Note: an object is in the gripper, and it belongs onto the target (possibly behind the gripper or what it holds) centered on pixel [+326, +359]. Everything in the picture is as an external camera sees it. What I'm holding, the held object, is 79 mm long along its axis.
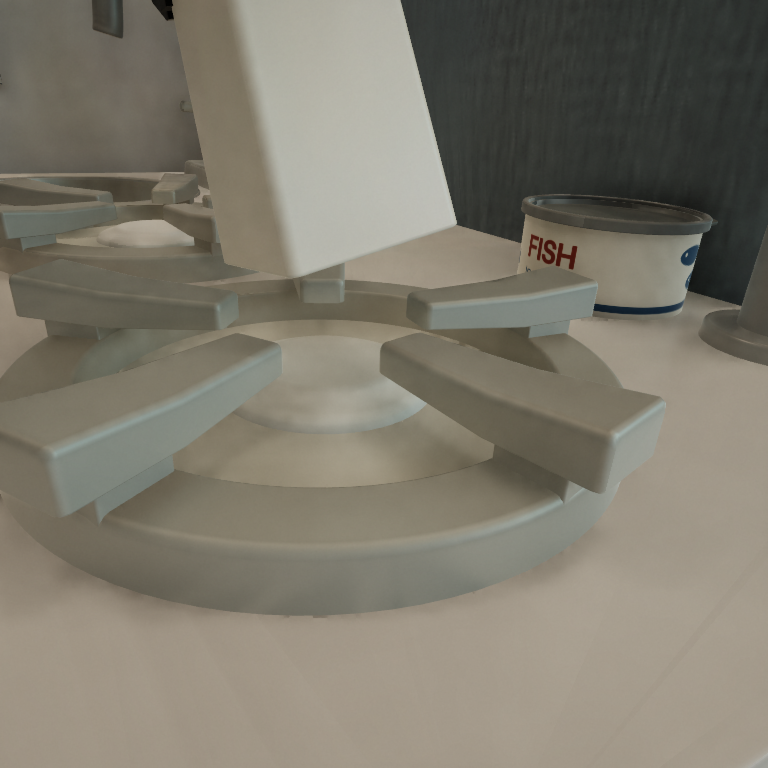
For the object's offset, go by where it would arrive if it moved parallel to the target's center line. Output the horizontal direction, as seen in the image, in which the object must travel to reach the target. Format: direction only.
left
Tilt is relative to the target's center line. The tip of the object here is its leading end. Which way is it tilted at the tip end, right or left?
right
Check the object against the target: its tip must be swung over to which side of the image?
Left
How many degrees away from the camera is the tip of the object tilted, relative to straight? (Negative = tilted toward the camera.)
-3°
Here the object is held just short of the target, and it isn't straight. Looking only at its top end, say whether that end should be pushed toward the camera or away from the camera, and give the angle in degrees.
Toward the camera, 3°
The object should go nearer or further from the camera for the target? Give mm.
Further, 4 mm.
